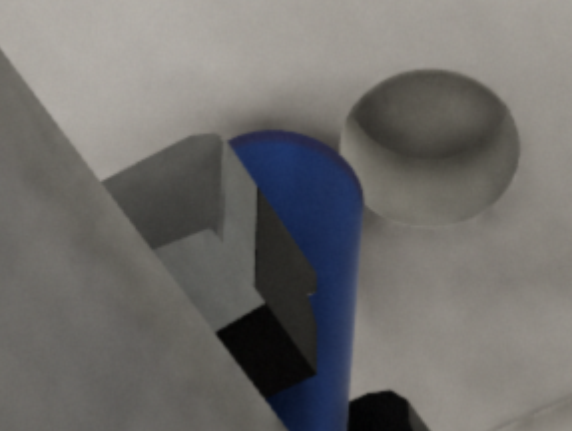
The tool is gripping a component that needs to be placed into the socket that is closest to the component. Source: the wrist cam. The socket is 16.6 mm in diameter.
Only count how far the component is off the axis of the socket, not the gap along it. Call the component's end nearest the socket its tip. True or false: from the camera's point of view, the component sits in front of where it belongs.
False

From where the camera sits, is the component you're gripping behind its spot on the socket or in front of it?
Behind

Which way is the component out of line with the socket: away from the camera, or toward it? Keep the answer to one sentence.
It is out of line away from the camera.

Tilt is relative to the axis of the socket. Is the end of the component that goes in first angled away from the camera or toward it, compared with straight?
toward

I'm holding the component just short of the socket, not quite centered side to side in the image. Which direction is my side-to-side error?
Leftward.
